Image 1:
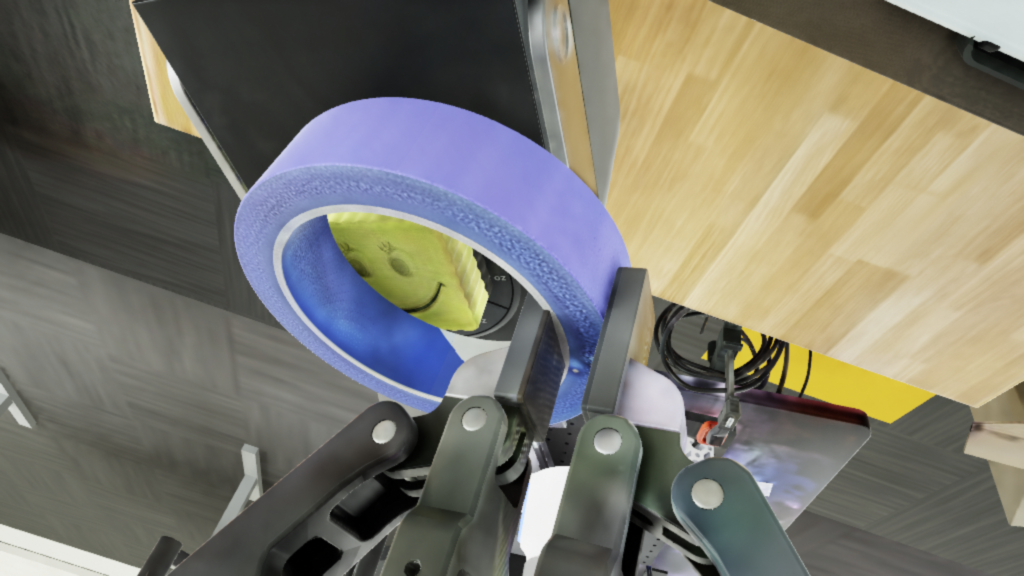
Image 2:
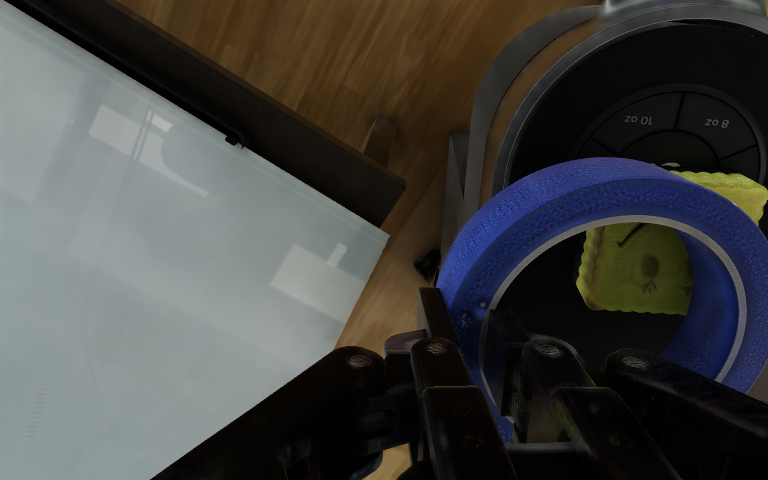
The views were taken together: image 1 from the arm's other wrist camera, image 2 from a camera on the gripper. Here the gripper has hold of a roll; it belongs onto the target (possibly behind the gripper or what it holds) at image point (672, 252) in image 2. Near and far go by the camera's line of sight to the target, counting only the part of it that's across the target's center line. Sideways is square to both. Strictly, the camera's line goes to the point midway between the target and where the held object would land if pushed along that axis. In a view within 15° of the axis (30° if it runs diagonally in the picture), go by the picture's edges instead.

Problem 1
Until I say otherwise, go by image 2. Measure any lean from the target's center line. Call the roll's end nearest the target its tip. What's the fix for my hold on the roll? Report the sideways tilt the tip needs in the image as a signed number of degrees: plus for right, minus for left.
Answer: 6°
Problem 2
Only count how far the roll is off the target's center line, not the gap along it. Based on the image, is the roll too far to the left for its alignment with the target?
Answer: Yes
